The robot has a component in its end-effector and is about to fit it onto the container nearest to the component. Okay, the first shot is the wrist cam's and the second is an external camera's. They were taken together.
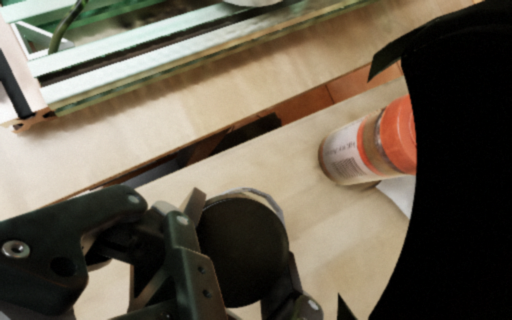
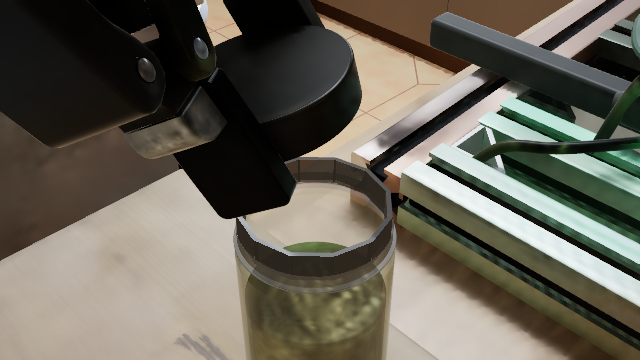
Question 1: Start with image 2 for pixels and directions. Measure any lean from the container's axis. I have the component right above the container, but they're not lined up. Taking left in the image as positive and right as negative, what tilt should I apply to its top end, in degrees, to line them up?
-12°
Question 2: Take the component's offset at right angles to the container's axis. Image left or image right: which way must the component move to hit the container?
Image right
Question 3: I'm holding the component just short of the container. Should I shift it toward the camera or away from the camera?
I should shift it toward the camera.
